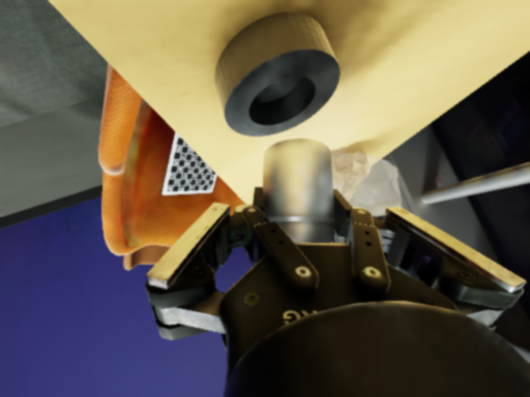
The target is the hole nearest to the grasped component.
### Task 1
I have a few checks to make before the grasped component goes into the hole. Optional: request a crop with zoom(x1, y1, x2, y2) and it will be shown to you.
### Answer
zoom(170, 0, 440, 270)
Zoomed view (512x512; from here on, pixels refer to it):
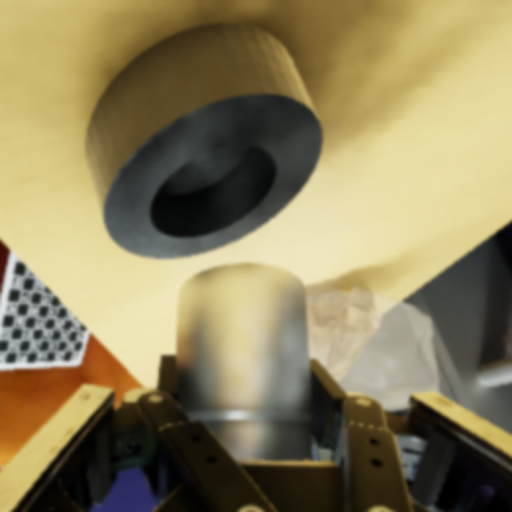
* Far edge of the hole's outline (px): (223, 228)
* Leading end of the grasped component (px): (240, 285)
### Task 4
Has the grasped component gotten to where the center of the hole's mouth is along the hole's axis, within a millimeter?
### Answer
No
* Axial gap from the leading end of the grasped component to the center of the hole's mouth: 38.0 mm
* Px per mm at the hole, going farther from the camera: 1.3
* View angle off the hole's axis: 58 degrees
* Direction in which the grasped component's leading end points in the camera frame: [0.01, -0.99, 0.16]
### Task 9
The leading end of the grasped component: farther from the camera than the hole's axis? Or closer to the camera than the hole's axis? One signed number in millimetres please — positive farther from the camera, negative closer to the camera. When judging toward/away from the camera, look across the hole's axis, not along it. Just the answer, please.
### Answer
7.7
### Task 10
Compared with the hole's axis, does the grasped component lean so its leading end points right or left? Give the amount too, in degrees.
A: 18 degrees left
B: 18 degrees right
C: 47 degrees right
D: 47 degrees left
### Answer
B
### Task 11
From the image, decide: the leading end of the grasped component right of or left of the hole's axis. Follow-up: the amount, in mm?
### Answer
Left, 2.1 mm
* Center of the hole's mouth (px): (212, 198)
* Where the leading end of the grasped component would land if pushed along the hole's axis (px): (211, 209)
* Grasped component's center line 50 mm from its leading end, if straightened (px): (280, 396)
